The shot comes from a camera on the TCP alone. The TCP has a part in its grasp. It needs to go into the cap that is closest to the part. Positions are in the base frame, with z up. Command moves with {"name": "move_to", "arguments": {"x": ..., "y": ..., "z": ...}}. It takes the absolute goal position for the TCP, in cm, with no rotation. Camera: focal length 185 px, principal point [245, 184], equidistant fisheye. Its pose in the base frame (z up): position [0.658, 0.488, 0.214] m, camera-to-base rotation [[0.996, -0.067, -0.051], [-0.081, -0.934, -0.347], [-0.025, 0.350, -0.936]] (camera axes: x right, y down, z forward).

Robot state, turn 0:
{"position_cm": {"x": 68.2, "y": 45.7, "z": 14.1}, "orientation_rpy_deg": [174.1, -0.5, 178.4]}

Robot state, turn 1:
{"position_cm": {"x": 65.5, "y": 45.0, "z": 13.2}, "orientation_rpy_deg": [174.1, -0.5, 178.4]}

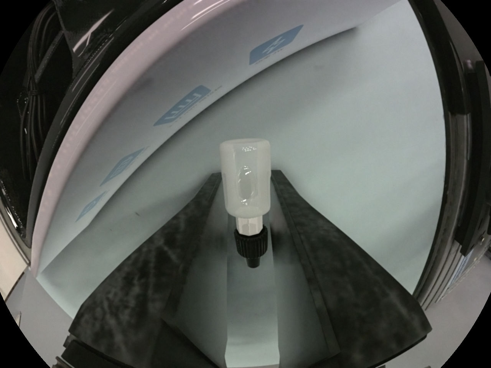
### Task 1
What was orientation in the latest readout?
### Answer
[174.1, -0.5, 178.4]
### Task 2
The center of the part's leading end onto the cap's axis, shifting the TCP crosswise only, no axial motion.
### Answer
{"name": "move_to", "arguments": {"x": 65.5, "y": 45.0, "z": 13.2}}
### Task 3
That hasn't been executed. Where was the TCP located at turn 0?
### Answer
{"x": 68.2, "y": 45.7, "z": 14.1}
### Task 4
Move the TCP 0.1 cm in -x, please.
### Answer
{"name": "move_to", "arguments": {"x": 65.4, "y": 45.0, "z": 13.2}}
